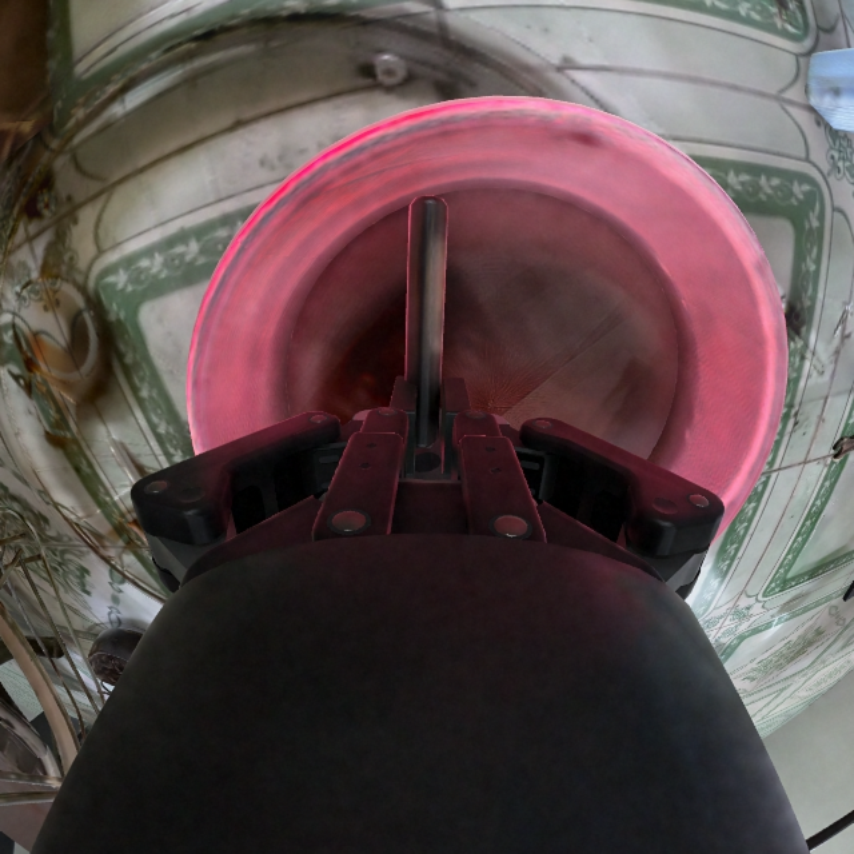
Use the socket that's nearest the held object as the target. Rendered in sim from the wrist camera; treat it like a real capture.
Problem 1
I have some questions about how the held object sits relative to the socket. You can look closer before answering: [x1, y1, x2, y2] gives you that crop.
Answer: [330, 340, 520, 530]
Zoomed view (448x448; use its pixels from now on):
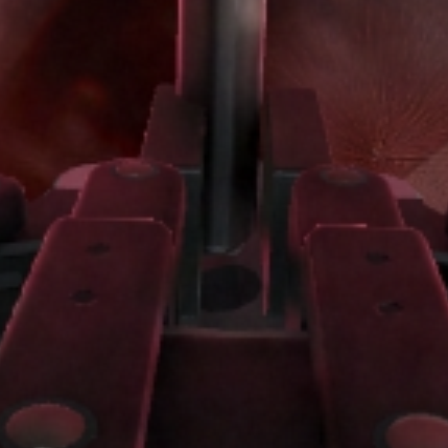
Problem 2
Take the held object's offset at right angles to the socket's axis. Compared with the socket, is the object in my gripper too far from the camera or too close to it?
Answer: It's too close to the camera.
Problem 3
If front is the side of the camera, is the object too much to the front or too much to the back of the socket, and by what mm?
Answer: Too much to the front, 8.0 mm.
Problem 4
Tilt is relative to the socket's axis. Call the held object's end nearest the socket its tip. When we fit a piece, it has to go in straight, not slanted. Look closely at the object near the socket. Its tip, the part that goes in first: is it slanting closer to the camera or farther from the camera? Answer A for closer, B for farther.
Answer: A
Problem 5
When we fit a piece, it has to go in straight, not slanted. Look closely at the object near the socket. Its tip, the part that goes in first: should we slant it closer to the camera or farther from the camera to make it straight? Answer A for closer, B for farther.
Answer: B
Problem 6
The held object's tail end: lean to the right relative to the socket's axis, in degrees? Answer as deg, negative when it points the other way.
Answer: 9
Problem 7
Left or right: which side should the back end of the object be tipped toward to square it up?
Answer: Left
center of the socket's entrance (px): (222,287)
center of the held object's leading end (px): (214,252)
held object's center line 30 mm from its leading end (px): (220,74)
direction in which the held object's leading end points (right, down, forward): [-0.03, 0.92, 0.39]
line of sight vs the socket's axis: 53°
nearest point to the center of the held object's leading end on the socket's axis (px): (214,225)
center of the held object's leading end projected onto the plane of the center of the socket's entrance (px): (223,315)
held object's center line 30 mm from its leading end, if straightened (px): (192,88)
